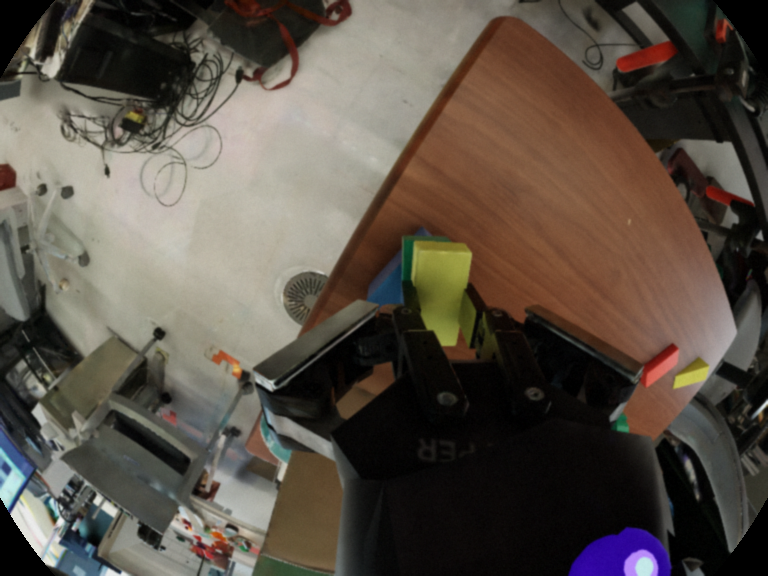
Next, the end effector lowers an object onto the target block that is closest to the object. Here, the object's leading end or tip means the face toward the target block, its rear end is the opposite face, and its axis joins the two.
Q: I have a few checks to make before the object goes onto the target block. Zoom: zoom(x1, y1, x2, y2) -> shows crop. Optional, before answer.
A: zoom(340, 210, 500, 370)
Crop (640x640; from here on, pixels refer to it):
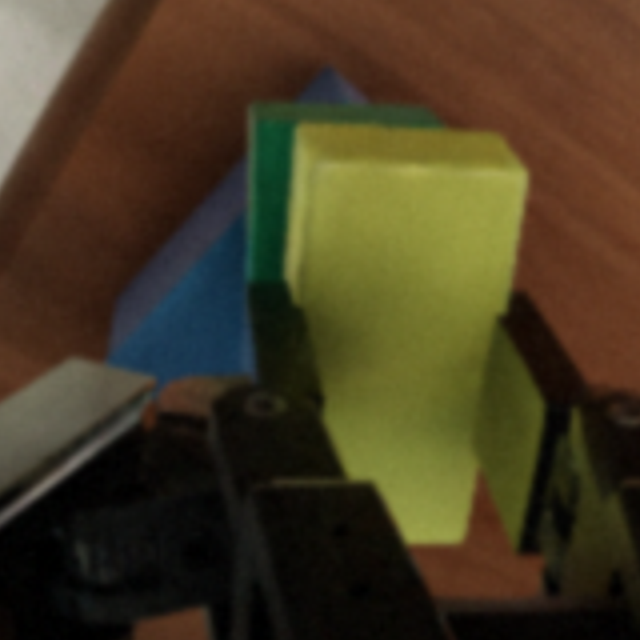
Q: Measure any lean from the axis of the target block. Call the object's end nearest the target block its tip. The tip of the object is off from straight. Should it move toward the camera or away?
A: away
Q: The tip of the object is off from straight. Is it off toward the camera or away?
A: toward
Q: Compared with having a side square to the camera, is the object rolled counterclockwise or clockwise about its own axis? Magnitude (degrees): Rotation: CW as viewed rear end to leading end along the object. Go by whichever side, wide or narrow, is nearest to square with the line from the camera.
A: 21° clockwise
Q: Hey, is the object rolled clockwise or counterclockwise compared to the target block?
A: clockwise
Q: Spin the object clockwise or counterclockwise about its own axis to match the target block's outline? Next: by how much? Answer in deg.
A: 2° counterclockwise
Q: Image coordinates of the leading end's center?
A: (378, 320)
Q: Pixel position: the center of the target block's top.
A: (342, 318)
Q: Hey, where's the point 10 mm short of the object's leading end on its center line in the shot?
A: (388, 353)
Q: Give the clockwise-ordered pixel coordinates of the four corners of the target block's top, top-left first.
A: (253, 121), (449, 125), (416, 491), (243, 491)
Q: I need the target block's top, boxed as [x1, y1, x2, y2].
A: [243, 121, 449, 491]
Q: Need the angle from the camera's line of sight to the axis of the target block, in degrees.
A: 24
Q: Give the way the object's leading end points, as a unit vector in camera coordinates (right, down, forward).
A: [0.01, -0.46, 0.89]
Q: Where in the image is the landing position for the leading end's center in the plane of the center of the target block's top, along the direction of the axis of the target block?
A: (373, 305)
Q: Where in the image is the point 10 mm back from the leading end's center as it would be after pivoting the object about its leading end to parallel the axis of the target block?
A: (388, 347)
